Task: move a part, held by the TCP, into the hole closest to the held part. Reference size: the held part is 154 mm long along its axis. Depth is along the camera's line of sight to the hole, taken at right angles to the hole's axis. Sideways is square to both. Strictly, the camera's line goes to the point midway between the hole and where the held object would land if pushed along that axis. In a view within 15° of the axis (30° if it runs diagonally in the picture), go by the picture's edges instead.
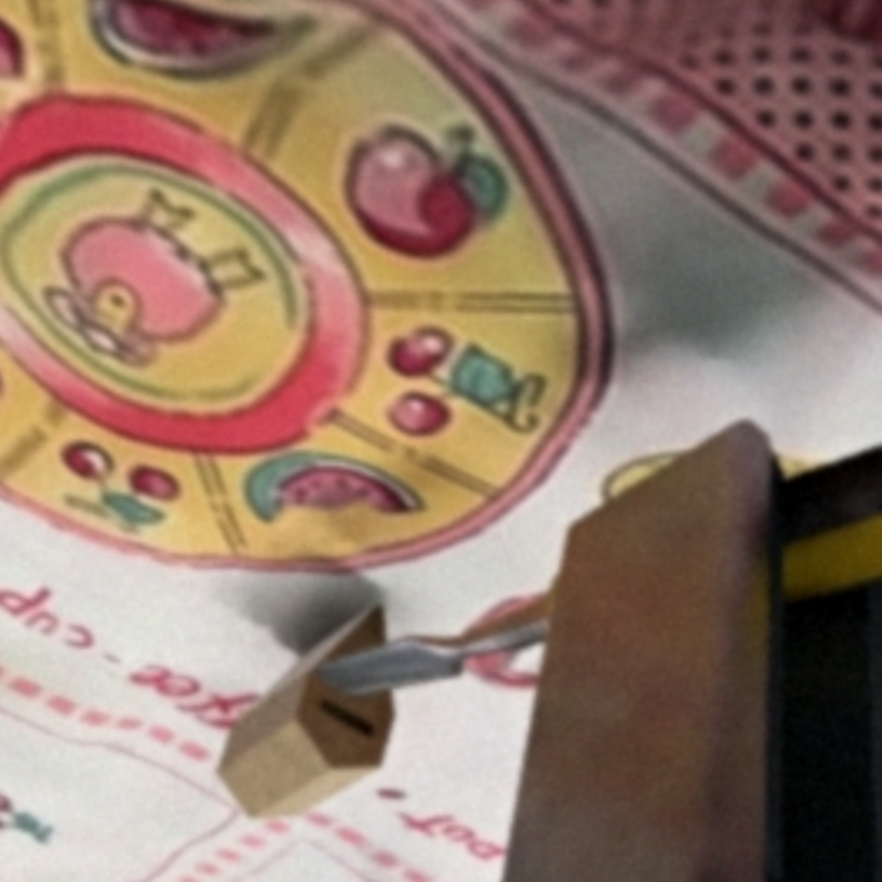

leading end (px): (328,684)
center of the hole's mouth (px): (346,717)
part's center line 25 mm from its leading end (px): (449,644)
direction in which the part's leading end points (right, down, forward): [-0.76, 0.20, 0.62]
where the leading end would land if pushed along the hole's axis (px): (309,697)
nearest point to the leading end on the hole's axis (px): (366,705)
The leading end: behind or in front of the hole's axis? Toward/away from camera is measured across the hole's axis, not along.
in front
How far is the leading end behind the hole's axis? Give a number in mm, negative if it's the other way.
-3.2
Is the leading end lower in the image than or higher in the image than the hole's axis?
higher
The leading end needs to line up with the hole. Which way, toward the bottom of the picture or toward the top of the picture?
down
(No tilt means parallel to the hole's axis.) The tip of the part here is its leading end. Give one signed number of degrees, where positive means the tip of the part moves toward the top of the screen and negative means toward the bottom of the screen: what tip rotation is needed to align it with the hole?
-9
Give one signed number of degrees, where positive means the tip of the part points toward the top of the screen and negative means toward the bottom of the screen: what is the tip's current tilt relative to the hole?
9
